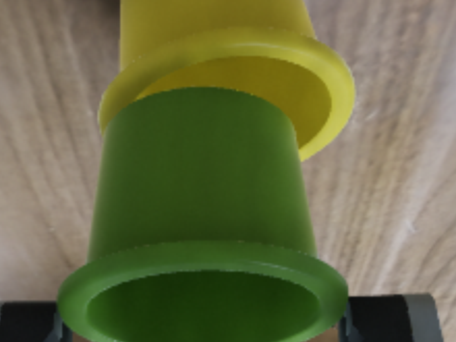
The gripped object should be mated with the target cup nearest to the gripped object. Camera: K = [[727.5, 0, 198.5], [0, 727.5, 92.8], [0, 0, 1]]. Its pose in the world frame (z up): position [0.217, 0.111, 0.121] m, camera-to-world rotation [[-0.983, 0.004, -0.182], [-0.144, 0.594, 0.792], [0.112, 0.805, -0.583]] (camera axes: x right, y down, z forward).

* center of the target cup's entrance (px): (228, 123)
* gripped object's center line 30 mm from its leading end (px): (202, 282)
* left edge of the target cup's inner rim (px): (125, 138)
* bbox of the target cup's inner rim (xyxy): [126, 59, 332, 175]
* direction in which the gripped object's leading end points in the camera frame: [-0.02, -0.81, 0.59]
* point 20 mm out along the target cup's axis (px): (242, 207)
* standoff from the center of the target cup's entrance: 0.6 cm
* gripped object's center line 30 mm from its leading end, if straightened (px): (218, 281)
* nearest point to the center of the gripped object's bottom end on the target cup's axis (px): (232, 145)
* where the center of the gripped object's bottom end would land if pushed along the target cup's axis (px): (196, 119)
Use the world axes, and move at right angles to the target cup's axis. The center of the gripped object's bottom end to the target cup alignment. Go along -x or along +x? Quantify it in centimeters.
-x, 0.7 cm
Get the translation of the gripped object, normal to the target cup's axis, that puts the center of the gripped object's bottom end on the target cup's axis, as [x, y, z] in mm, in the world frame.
[-7.3, 1.8, 0.0]
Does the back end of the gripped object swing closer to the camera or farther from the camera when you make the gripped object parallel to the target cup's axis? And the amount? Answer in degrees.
farther, 0.6°
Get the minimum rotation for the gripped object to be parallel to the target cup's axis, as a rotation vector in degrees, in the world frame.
[1, -5, 0]
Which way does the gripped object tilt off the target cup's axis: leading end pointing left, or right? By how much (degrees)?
right, 5.3°
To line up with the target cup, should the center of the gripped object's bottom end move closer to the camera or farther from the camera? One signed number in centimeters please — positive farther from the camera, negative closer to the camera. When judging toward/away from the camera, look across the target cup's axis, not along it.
0.4
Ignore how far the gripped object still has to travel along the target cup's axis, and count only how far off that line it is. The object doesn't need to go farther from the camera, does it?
Yes, it does.
